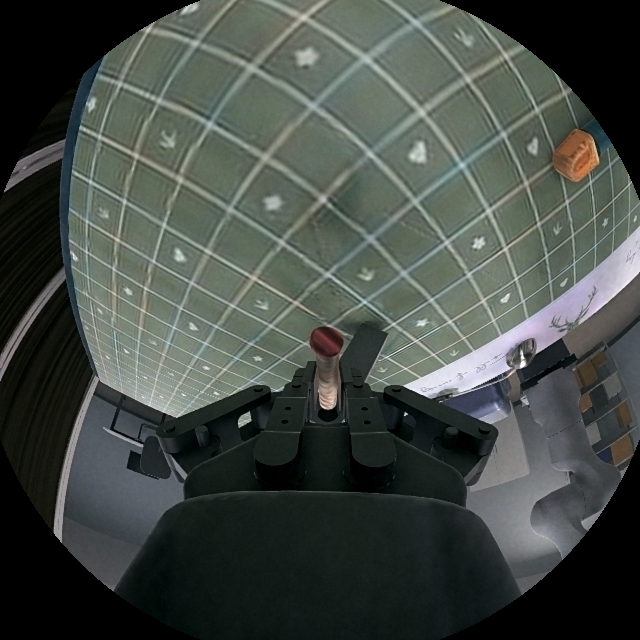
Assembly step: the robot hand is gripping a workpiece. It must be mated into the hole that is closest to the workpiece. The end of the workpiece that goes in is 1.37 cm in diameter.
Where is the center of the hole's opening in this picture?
[327, 411]
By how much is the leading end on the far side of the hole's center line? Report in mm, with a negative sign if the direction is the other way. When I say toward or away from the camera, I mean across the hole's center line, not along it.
+5.4
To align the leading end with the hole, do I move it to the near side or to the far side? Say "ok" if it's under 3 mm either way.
Near side
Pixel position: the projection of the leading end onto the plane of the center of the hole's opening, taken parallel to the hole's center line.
[327, 405]
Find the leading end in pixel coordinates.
[328, 402]
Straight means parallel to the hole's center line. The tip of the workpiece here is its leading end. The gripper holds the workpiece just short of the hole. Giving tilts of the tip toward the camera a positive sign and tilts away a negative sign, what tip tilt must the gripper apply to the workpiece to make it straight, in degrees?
-3°
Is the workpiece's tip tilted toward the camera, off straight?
Yes.
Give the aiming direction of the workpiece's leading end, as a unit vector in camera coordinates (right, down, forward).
[0.03, 0.70, 0.71]
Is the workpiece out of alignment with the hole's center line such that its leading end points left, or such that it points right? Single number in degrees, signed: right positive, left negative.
+1
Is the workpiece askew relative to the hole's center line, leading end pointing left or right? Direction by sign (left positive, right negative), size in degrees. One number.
-1
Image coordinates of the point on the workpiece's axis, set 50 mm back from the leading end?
[327, 370]
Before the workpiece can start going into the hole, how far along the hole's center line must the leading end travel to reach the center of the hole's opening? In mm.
Hard to tell at this size: probably 0 to 14 mm. A closer look would help.
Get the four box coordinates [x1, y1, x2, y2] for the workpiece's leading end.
[319, 394, 336, 410]
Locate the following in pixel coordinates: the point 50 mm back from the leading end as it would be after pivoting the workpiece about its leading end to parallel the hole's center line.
[329, 373]
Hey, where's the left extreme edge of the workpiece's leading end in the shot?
[319, 402]
